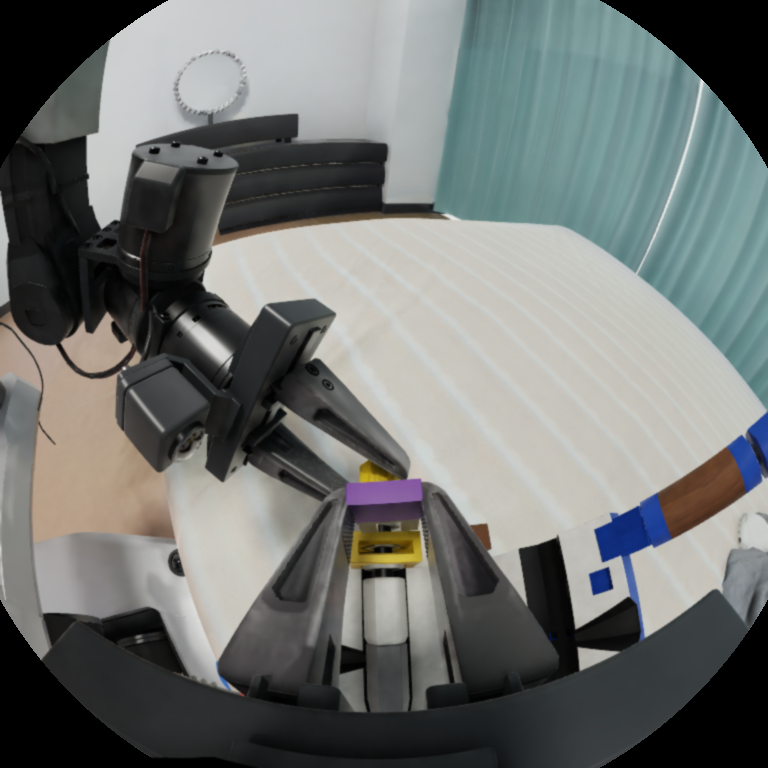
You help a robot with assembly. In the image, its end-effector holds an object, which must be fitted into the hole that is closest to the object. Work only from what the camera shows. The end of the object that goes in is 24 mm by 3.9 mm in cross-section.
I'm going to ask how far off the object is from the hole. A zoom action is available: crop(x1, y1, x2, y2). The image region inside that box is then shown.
crop(300, 470, 430, 600)
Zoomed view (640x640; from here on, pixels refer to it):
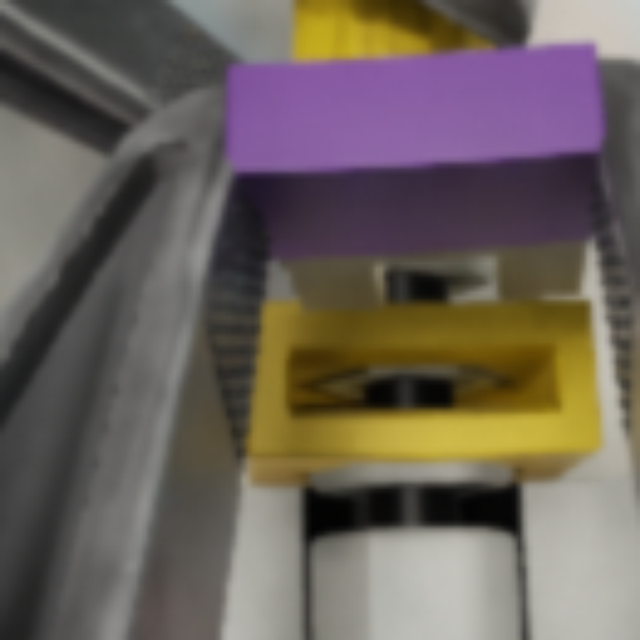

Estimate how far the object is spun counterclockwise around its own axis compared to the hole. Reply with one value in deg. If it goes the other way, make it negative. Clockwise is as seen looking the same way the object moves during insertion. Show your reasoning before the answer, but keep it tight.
Across its bottom, its midline runs from [315, 301] to [570, 285]
Matched to the hole, that would run from [315, 300] to [570, 286]
So it's rolled about 1° counterclockwise
Answer: 1

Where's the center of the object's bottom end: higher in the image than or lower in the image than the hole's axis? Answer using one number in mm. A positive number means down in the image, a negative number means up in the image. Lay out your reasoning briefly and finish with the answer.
Bottom at [442, 295], hole at [425, 381]
Gap along the axis ≈ 7.4 mm
Pushed straight in, it lands at [433, 313]
Its miss has a component of 68.5 px up in the image
Scale that way ≈ 10.26 px/mm
Offset = 68.5 / 10.26 = 6.7 mm
Answer: -6.7

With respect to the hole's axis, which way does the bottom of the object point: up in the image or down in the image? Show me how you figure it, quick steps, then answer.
Bottom at [442, 295]
30 mm back along its center line: [423, 177]
If it were straight, that would be at [493, 193]
The difference has a component of 15.8 px up in the image
At about 13.18 px/mm, that's 15.8 / 13.18 = 1.2 mm
Its upper end leans asin(1.2 / 30) = 2° that way, so its bottom points down in the image
Answer: down

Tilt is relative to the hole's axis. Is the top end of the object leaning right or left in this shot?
Left.

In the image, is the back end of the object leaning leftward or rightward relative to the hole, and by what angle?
Leftward, 9°
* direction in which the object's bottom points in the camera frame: [0.06, 0.69, 0.72]
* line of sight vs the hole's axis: 12°
